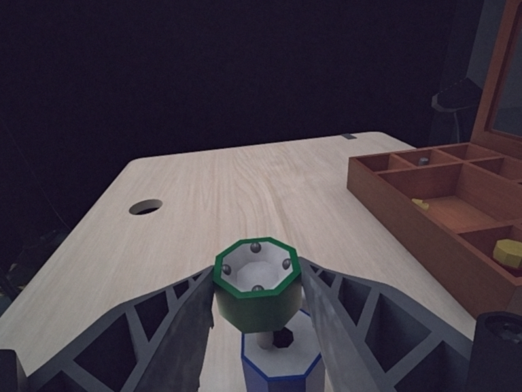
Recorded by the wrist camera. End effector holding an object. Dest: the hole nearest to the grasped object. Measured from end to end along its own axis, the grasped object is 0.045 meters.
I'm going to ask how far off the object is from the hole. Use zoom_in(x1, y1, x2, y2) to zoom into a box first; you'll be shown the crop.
zoom_in(200, 280, 310, 390)
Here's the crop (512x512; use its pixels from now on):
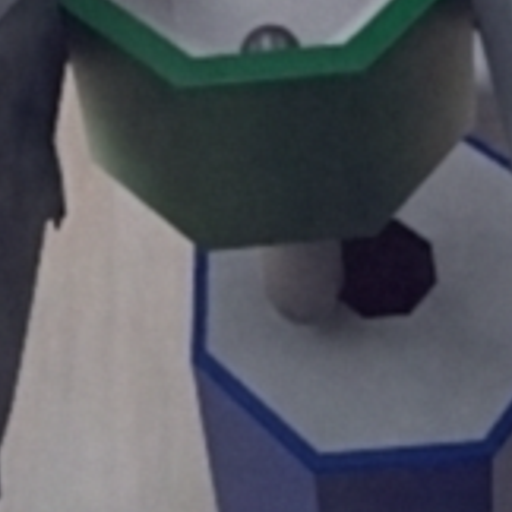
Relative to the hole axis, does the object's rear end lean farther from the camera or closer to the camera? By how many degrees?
0.7 degrees closer
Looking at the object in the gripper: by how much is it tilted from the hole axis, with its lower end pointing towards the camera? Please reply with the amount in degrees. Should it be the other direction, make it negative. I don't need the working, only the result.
-0.7
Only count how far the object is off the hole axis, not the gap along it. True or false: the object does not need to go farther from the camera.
False
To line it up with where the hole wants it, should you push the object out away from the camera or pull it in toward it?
Push out
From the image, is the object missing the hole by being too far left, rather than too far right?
Yes
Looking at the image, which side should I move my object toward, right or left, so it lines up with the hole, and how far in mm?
Right, 7.4 mm
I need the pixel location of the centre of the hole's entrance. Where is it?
(381, 266)
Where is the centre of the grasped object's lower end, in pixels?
(304, 297)
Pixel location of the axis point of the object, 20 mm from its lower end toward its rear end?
(287, 149)
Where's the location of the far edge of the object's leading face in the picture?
(302, 265)
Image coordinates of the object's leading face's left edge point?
(269, 300)
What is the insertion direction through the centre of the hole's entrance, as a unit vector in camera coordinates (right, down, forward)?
[0.08, 0.89, 0.46]
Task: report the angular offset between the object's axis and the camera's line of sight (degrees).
34.1
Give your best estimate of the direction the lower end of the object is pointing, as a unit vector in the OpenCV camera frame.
[0.08, 0.88, 0.47]
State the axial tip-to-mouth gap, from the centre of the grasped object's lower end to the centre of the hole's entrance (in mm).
1.3
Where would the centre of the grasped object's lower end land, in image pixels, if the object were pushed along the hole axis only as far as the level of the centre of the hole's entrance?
(305, 306)
